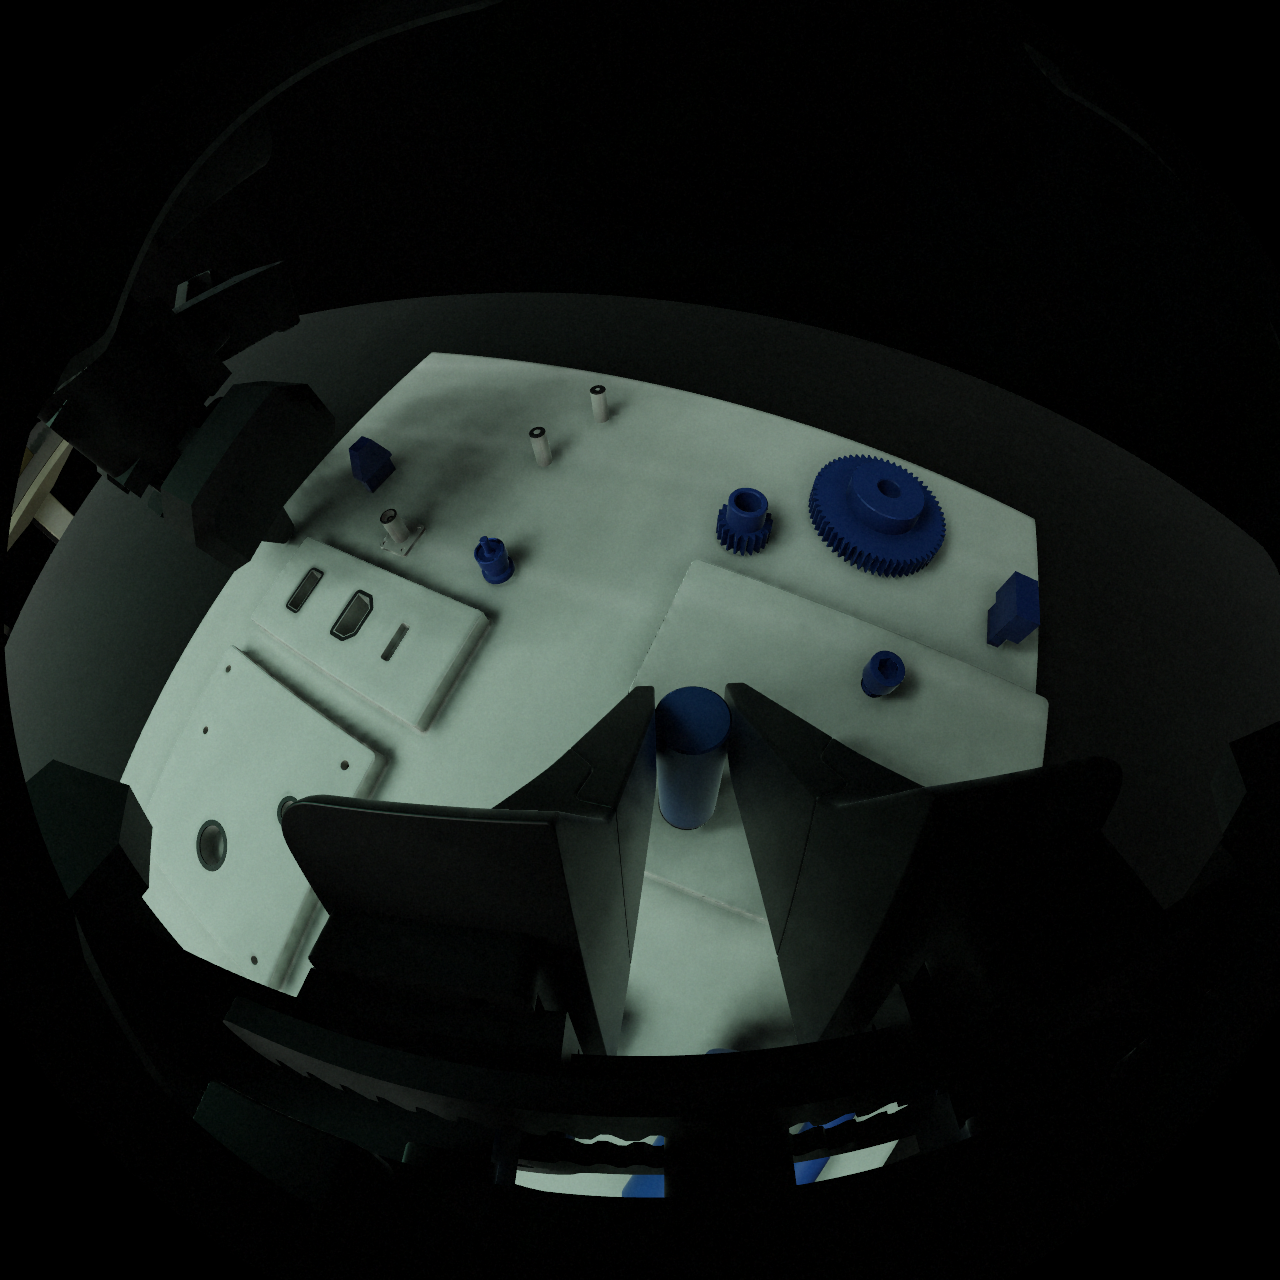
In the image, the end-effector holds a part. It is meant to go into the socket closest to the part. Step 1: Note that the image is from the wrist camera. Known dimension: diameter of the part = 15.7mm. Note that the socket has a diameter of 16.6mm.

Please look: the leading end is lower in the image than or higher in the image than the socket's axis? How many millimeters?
Lower, 1.5 mm
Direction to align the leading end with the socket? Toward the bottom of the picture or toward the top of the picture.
Up
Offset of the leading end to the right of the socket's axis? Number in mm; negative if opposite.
-0.3
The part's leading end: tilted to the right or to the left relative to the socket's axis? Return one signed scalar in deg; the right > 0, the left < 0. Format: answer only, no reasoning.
0
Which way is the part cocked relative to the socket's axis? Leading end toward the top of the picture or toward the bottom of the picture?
Down
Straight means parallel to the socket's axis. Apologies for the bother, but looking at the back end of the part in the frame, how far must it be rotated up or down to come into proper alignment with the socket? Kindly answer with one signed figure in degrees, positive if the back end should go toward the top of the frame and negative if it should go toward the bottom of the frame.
-12°
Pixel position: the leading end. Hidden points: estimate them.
[687, 803]
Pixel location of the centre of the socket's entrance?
[687, 801]
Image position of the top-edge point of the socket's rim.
[686, 774]
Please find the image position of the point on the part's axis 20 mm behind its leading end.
[689, 775]
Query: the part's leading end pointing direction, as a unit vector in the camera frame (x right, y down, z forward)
[0.06, 0.62, 0.78]
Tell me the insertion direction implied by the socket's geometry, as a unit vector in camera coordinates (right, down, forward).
[0.05, 0.44, 0.90]
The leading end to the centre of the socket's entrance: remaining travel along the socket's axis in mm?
Can't tell exactly when looking along the axis: about 0 to 12 mm. A look from the side would settle it.
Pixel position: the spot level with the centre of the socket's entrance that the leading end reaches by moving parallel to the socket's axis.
[686, 806]
